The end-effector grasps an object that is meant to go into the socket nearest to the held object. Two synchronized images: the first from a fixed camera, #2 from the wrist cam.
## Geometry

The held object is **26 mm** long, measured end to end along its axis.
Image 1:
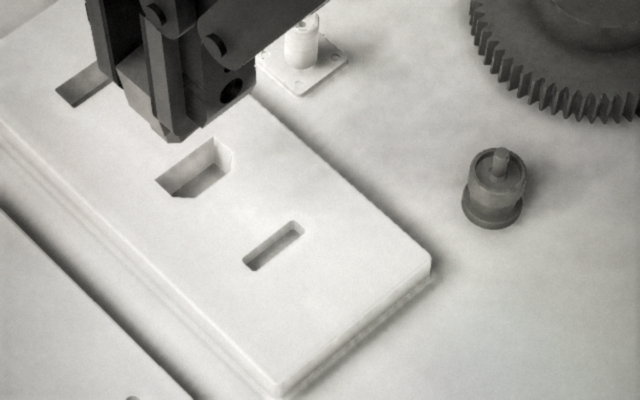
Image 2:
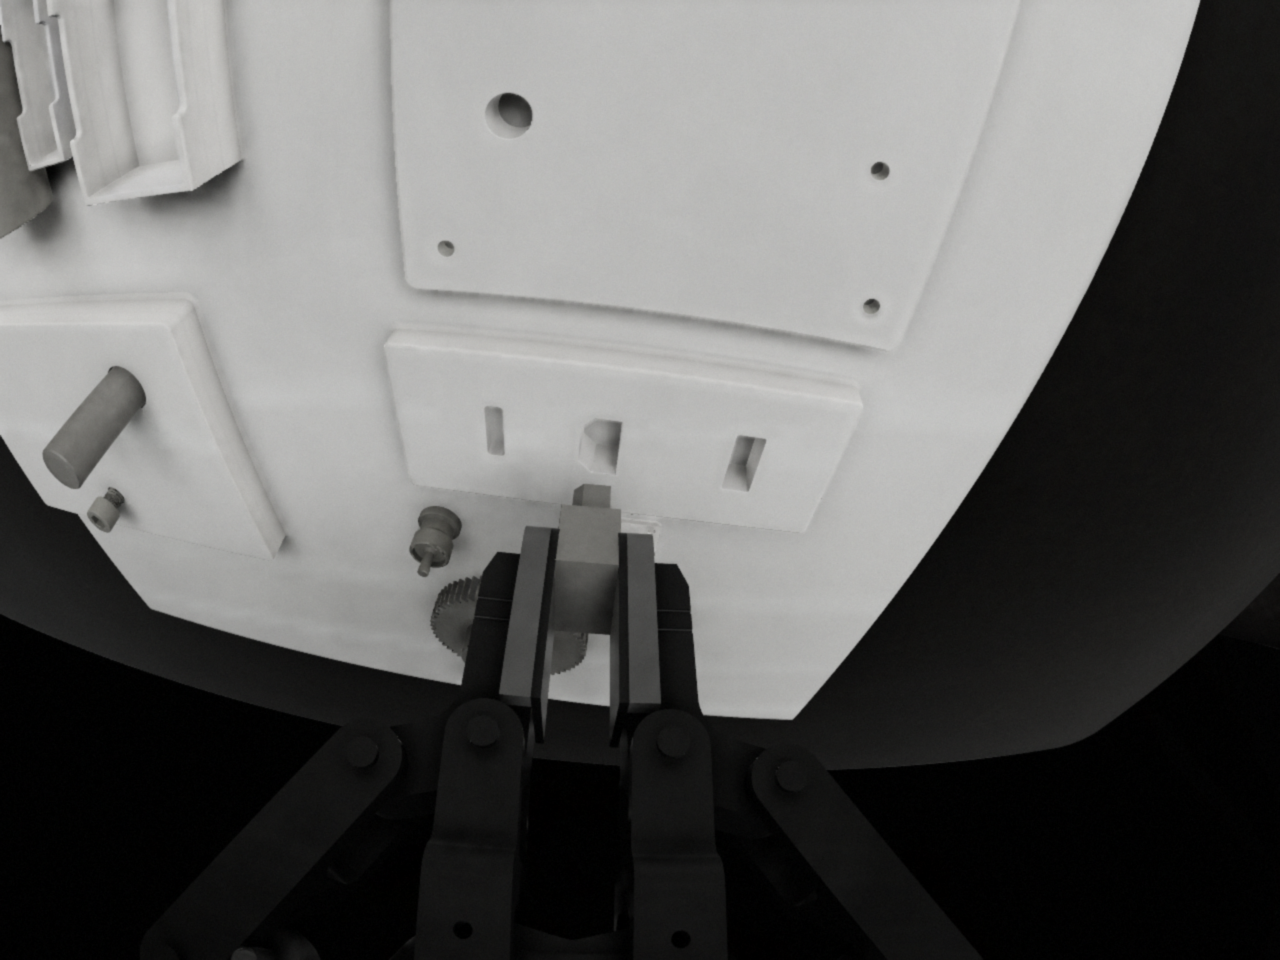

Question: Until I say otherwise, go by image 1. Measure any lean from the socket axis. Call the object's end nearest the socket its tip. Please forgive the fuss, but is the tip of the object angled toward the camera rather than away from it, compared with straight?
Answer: No

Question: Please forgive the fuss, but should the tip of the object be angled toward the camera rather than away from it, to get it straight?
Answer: Yes

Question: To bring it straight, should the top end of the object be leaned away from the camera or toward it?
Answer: Lean it 2.9 degrees away from the camera.

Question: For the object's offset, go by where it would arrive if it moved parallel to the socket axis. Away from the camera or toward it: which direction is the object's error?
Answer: Toward the camera.

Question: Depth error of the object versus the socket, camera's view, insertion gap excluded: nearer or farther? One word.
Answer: nearer

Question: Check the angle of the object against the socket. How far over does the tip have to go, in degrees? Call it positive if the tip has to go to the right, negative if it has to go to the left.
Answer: -8.8°

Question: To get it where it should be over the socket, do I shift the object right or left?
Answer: right

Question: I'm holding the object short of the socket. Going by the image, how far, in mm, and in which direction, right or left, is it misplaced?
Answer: 2 mm, left

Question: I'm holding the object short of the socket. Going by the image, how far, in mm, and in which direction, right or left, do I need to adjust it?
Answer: 2 mm, right
